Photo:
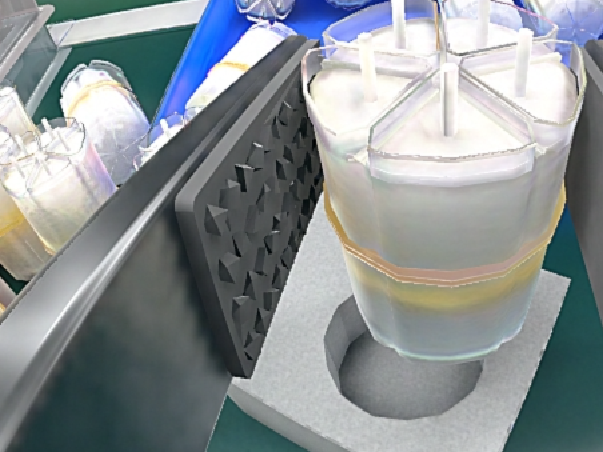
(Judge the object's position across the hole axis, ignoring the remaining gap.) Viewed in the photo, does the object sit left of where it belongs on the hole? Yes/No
No

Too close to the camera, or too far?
Too far.

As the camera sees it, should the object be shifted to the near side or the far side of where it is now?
the near side
